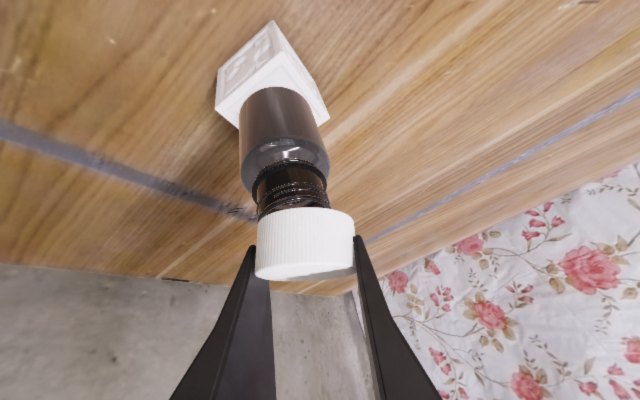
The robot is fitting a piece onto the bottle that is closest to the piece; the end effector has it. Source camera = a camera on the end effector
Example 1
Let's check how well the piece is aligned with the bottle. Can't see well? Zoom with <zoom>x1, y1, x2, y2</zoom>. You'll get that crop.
<zoom>230, 160, 400, 330</zoom>
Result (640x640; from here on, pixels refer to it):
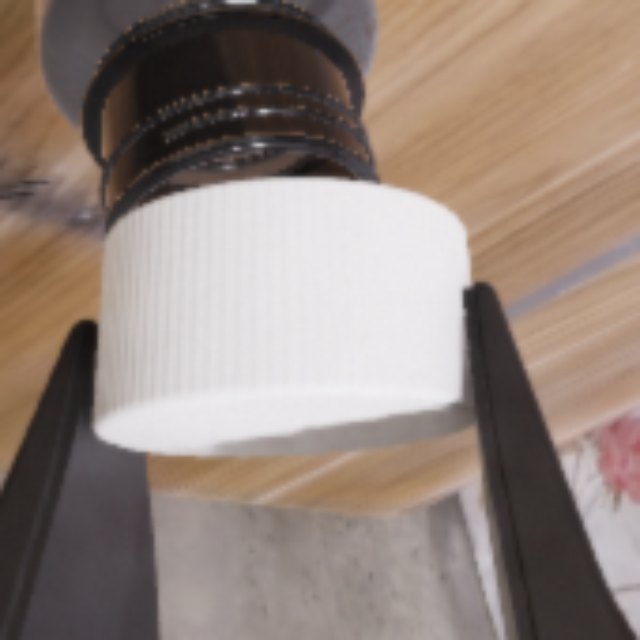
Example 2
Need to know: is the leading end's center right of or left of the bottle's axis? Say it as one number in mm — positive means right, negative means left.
+3.7
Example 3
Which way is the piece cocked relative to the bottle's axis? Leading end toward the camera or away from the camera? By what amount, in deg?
Toward, 11 degrees
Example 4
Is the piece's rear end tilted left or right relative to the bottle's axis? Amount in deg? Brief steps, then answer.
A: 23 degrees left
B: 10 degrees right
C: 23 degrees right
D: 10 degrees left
Leading end at (287, 249)
10 mm back along its center line: (289, 344)
If it were straight, that would be at (306, 335)
The difference has a component of 17.9 px left
At about 10.11 px/mm, that's 17.9 / 10.11 = 1.8 mm
Its rear end leans asin(1.8 / 10) = 10° that way, so its leading end points right
Answer: D
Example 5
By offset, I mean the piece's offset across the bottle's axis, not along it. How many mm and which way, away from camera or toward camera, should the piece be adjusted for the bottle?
8.5 mm away from the camera.
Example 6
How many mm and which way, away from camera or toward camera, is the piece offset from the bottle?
8.5 mm toward the camera.
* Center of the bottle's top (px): (249, 232)
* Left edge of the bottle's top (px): (108, 262)
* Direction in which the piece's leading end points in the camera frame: [-0.05, -0.90, 0.44]
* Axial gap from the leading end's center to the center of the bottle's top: 8.5 mm
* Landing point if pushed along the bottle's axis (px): (273, 185)
